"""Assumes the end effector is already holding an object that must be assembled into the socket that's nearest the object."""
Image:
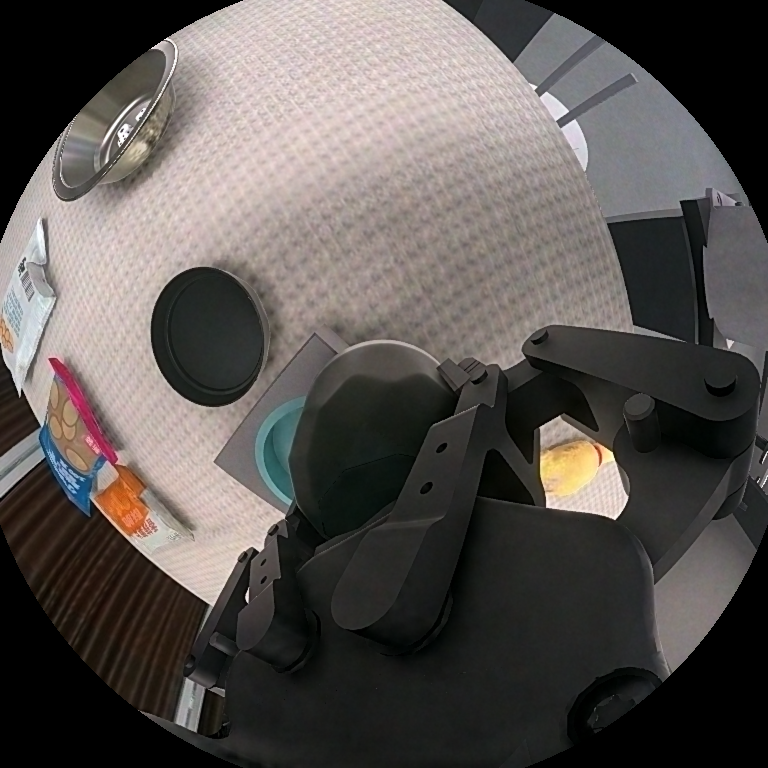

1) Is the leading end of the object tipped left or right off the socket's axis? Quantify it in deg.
1.1 degrees left

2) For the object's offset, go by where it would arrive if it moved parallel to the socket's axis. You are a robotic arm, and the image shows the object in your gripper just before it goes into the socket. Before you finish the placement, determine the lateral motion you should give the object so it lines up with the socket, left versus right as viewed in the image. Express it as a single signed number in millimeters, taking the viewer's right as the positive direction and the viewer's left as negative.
-26 mm

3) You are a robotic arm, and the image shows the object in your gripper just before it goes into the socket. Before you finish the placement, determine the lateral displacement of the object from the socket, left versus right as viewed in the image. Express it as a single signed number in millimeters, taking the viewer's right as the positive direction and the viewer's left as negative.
+26 mm

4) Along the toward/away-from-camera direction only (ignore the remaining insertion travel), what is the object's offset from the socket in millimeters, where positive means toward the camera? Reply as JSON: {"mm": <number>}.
{"mm": 37}

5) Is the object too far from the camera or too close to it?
Too close to the camera, by 37 mm.

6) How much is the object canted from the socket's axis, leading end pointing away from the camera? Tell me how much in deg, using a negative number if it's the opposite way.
-0.7
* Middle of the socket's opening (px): [329, 466]
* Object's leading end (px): [382, 416]
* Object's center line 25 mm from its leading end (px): [386, 443]
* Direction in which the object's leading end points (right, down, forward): [-0.06, -0.36, 0.93]
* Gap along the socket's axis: 4 mm
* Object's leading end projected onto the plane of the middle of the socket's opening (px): [382, 412]
